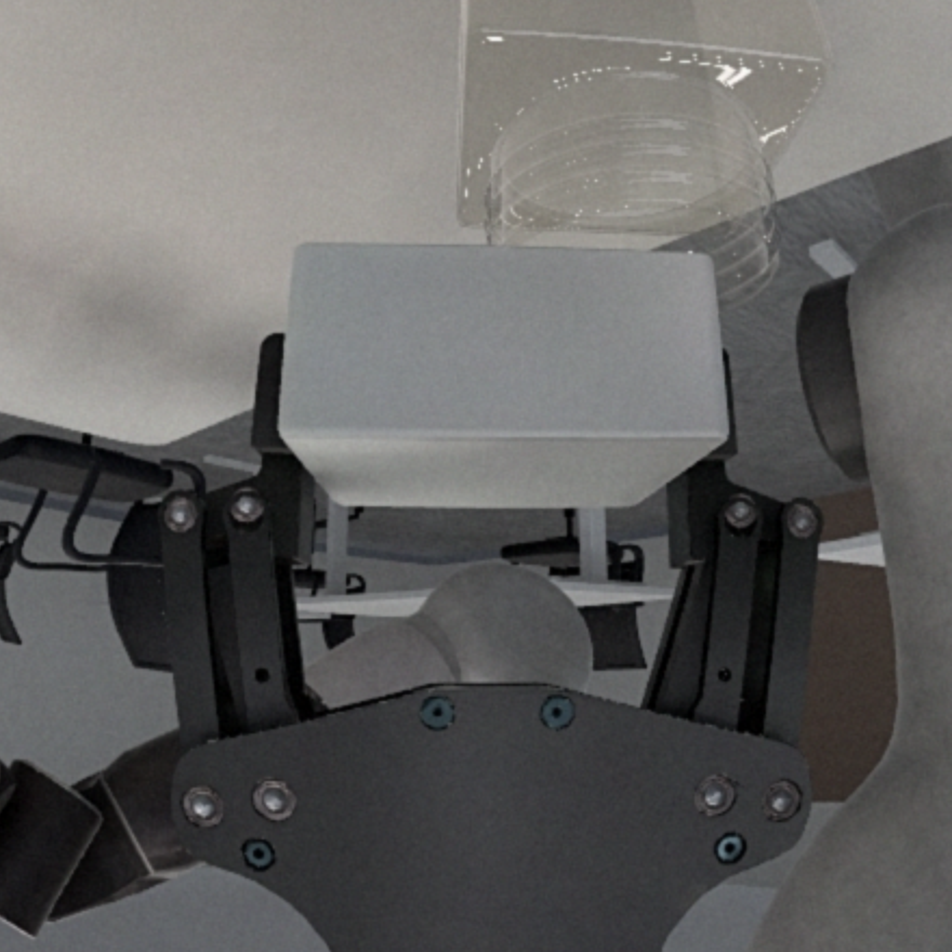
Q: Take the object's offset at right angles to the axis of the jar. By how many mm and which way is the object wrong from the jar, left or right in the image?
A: 23 mm left
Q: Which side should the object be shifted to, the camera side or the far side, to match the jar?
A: The camera side, 7 mm.
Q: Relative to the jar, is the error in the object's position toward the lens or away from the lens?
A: Away from the lens
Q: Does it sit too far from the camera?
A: Yes.
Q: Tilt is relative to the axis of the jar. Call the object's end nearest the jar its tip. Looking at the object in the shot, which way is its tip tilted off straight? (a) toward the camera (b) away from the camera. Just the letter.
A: a
